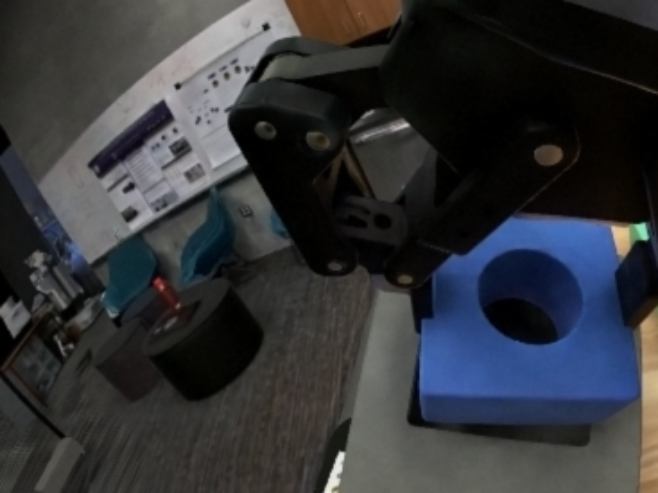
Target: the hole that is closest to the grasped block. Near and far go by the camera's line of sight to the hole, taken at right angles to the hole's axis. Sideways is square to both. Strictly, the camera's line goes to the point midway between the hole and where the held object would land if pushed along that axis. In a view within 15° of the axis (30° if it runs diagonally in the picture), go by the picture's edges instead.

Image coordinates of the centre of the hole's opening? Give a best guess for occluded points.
(508, 349)

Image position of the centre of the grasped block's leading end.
(513, 338)

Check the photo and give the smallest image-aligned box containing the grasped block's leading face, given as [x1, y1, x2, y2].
[421, 261, 604, 424]

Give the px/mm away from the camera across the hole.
2.1

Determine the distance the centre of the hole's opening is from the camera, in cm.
18.4 cm

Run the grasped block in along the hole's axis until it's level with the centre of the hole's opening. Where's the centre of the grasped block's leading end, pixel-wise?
(512, 339)

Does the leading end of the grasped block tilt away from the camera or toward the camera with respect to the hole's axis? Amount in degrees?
toward, 1.8°

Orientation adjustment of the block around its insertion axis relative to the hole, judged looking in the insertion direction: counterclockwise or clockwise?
clockwise

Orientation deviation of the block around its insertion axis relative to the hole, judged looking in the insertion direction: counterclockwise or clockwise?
counterclockwise

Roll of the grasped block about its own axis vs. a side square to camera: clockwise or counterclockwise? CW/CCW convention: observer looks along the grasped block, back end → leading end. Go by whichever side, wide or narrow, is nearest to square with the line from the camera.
counterclockwise

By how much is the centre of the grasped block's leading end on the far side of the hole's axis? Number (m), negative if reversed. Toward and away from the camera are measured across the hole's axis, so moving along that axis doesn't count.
0.0049

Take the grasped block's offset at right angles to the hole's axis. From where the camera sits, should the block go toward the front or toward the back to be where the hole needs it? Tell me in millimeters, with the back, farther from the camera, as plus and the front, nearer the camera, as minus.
-4.9 mm
